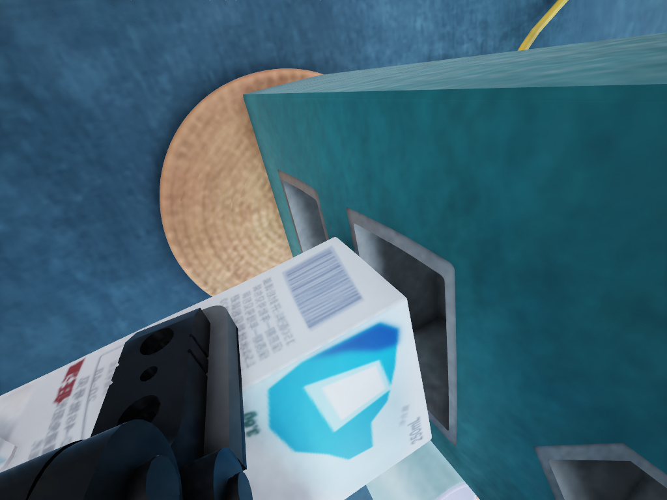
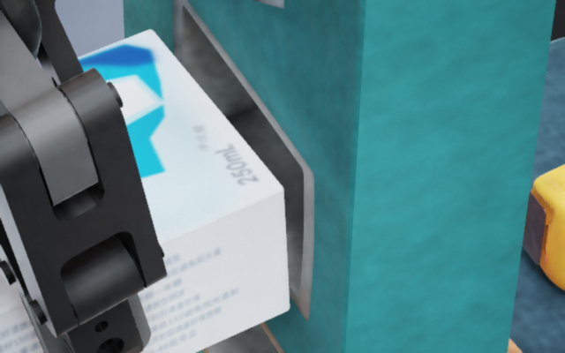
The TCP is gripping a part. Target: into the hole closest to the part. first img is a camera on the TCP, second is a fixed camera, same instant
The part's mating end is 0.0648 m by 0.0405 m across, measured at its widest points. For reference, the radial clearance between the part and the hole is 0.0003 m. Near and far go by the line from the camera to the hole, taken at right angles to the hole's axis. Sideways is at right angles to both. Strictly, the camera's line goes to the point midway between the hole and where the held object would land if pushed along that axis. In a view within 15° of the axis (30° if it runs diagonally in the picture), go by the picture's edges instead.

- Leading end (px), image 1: (385, 337)
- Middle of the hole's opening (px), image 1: (401, 327)
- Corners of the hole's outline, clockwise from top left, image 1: (352, 220), (446, 276), (449, 434), (377, 354)
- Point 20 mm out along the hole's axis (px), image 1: (349, 358)
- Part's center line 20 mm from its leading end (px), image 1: (331, 368)
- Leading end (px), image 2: (221, 165)
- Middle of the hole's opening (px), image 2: (240, 149)
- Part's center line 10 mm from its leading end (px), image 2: (183, 181)
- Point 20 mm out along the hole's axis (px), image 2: (161, 174)
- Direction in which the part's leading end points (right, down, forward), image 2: [0.87, -0.37, 0.33]
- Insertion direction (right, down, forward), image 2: [0.90, -0.29, 0.33]
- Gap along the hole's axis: 5.7 mm
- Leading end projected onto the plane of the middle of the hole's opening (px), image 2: (243, 158)
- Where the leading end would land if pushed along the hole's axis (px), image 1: (399, 329)
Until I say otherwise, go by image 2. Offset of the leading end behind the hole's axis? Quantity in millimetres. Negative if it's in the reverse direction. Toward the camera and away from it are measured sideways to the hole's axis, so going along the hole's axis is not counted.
-0.2
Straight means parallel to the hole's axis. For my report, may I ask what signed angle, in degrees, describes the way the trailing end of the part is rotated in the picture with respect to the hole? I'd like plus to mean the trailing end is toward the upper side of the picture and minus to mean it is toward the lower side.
-5°
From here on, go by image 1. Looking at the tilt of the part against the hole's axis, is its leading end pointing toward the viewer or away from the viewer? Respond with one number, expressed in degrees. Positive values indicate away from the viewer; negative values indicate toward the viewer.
-5
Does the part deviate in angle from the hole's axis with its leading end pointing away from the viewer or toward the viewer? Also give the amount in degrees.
5° toward
